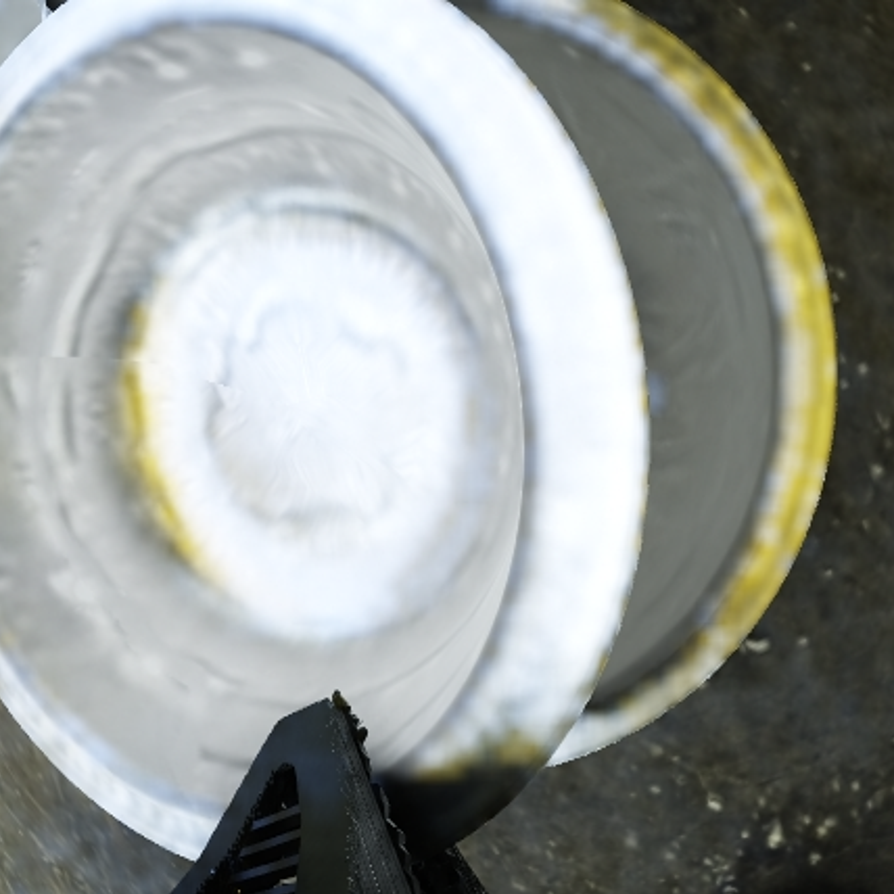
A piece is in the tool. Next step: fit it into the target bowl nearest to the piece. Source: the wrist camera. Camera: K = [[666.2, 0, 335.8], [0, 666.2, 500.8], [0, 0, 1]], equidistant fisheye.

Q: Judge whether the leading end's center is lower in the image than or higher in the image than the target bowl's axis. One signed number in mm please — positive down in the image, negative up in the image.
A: 9
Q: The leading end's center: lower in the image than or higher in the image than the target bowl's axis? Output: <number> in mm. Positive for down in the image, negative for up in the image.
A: 9
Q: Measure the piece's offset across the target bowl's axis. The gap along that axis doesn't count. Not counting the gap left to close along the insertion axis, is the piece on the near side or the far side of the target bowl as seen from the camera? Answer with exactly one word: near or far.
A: far
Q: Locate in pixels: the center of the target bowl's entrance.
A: [359, 369]
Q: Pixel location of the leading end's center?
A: [303, 409]
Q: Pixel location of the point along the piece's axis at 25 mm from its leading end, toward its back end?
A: [238, 417]
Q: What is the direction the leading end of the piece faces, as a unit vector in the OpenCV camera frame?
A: [0.51, -0.18, 0.84]
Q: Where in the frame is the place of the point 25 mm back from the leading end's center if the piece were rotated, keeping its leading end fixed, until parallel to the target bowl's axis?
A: [241, 417]
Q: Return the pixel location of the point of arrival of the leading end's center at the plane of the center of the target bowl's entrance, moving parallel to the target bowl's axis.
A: [320, 406]
